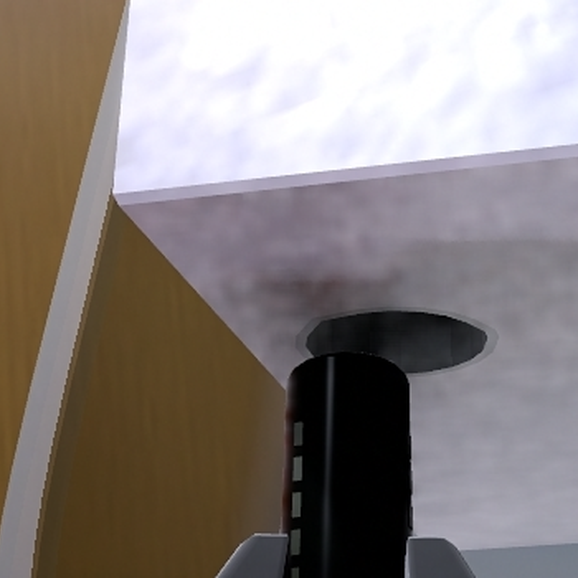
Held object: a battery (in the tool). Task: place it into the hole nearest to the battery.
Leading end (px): (347, 366)
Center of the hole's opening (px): (394, 344)
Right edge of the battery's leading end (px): (407, 366)
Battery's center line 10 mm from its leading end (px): (346, 476)
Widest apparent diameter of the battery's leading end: 118 px
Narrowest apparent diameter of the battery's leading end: 59 px
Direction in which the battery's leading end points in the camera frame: [-0.02, -0.77, 0.63]
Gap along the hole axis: 1 mm
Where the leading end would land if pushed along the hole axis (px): (347, 350)
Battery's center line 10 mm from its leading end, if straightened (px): (346, 484)
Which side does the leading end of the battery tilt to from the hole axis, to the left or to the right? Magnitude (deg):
Left, 0.4 degrees
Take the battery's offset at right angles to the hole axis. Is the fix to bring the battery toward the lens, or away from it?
Toward the lens, 2 mm.
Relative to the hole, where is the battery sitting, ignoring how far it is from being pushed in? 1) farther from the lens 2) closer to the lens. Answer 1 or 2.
1
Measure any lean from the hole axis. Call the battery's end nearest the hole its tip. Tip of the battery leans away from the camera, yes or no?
Yes
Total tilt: 10.3 degrees
